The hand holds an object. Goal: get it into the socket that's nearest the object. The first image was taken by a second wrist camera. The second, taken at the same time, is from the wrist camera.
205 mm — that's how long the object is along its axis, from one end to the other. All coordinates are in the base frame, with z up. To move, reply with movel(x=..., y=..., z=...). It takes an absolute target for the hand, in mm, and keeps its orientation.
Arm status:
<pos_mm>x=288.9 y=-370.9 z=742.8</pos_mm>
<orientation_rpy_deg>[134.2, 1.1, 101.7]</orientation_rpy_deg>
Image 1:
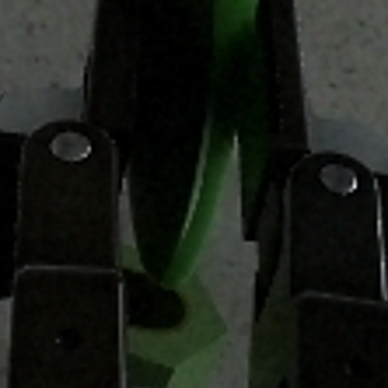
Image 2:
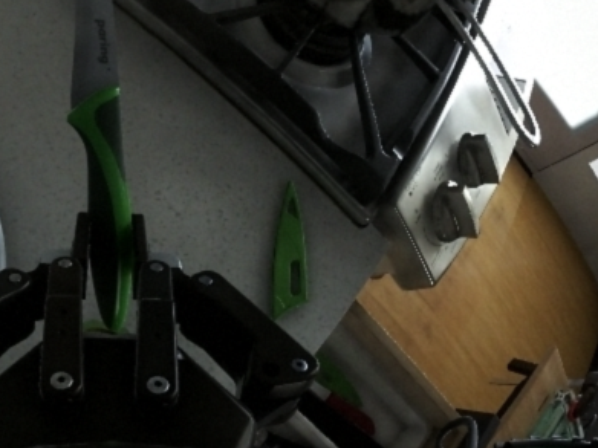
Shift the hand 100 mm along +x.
movel(x=388.9, y=-370.9, z=742.8)
